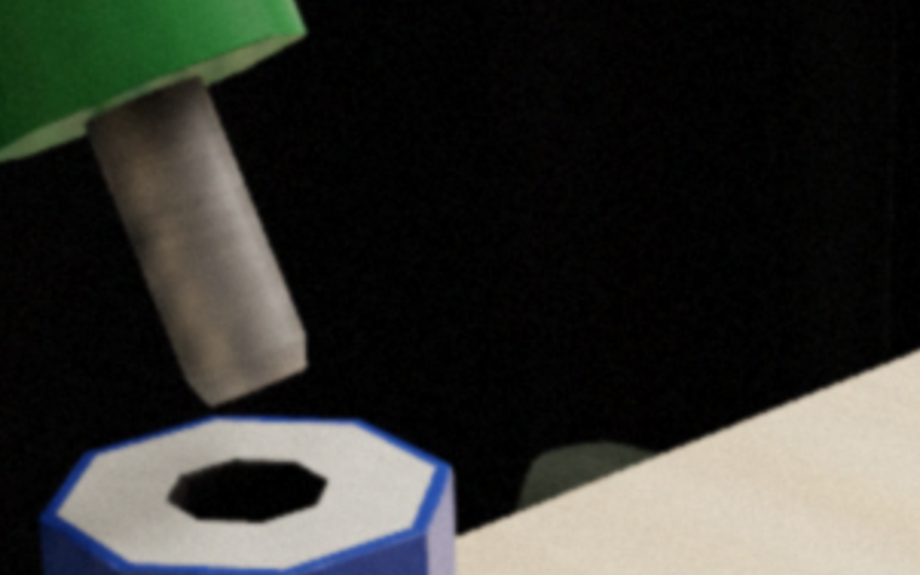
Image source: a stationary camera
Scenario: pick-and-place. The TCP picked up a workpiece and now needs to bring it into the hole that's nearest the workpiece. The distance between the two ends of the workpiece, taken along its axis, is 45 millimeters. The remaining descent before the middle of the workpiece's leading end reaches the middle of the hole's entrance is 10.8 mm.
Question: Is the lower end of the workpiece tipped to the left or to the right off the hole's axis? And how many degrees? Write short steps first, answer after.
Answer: Lower end at (257, 387)
30 mm back along its center line: (134, 79)
If it were straight, that would be at (237, 66)
The difference has a component of 106.3 px to the left
At about 11.29 px/mm, that's 106.3 / 11.29 = 9.4 mm
Its back end leans asin(9.4 / 30) = 18° that way, so its lower end points to the right
Final answer: Right, 18 deg
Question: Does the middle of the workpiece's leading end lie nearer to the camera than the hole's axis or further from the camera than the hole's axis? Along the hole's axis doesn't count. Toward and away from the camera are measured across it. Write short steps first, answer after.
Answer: Lower end at (257, 387), hole at (247, 489)
Gap along the axis ≈ 10.8 mm
Pushed straight in, it lands at (264, 496)
Its miss has a component of 7.2 px nearer to the camera
Scale that way ≈ 4.34 px/mm
Offset = 7.2 / 4.34 = 1.7 mm
Final answer: Nearer
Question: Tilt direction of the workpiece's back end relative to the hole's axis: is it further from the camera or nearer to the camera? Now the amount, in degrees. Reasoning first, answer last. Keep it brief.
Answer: If it were straight, the workpiece would be seen about 69° from end-on
It's seen about 88° from end-on
Its back end leans 88 - 69 = 19° further from the camera, so its lower end points nearer to the camera
Final answer: Further, 19 deg
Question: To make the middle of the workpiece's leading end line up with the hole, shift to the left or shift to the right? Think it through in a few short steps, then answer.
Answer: Lower end at (257, 387), hole at (247, 489)
Gap along the axis ≈ 10.8 mm
Pushed straight in, it lands at (264, 496)
Its miss has a component of 16.7 px to the right
Scale that way ≈ 10.83 px/mm
Offset = 16.7 / 10.83 = 1.5 mm
Final answer: Left
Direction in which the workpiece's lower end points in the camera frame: [0.37, 0.93, 0.03]
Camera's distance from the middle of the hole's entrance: 26.2 cm
